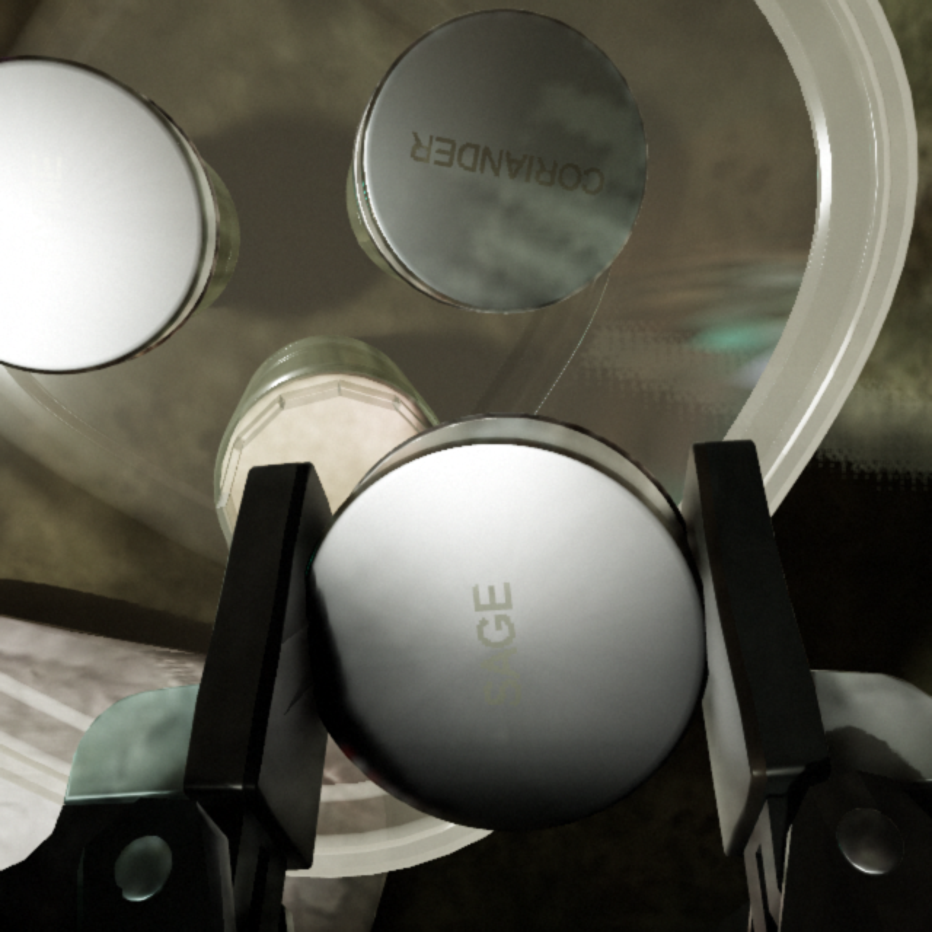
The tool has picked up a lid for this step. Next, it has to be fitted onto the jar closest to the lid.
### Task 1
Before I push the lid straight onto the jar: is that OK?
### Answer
Not yet. Swing the lid's back end 15° right and 6° to the far side, pivoting on its leading end. Shift the lid 17 mm left and 7 mm to the near side. Then slide it straight on.
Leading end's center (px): x=508, y=599
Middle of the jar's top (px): x=339, y=506
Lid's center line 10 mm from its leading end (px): x=501, y=630
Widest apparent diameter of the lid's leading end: 382 px
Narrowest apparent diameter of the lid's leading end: 360 px
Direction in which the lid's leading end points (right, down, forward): [0.12, -0.19, 0.97]
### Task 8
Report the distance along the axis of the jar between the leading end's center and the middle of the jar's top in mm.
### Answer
Can't tell exactly from nearly end-on: roughly 34 to 51 mm. A side view would help.
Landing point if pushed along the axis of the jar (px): x=455, y=507
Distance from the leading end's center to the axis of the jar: 19 mm
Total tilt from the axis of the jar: 16°
